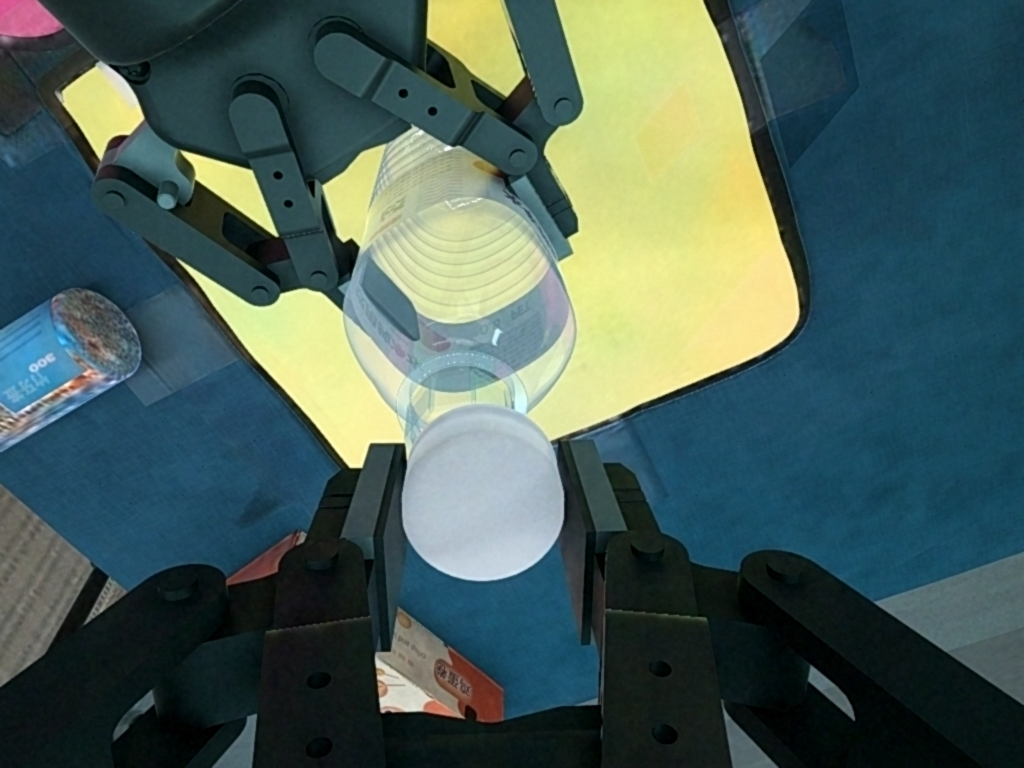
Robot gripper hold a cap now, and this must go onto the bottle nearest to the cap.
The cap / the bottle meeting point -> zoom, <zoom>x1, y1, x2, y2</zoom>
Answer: <zoom>310, 320, 570, 580</zoom>
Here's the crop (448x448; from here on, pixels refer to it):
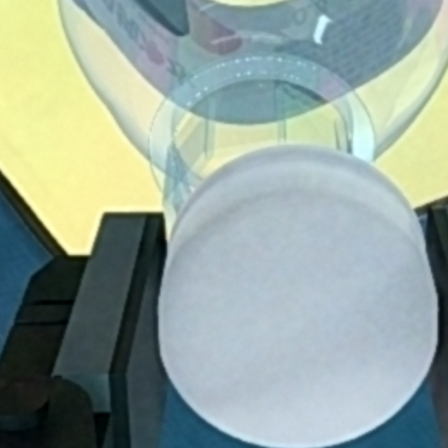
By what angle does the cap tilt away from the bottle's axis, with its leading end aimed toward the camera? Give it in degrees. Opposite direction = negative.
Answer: -14
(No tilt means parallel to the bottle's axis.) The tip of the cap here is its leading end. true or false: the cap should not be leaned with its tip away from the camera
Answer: true
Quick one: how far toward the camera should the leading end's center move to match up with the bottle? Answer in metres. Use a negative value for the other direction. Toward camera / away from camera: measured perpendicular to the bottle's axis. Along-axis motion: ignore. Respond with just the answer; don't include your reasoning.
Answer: -0.0020
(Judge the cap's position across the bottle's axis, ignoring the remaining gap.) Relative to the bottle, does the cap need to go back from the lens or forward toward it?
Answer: Back from the lens, 2.0 mm.
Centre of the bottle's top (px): [264, 220]
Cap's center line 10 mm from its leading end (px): [297, 302]
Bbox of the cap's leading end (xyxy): [166, 143, 425, 378]
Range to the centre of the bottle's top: 17.1 cm
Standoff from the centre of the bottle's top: 0.0116 m
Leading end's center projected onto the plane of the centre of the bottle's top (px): [294, 207]
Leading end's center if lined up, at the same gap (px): [263, 278]
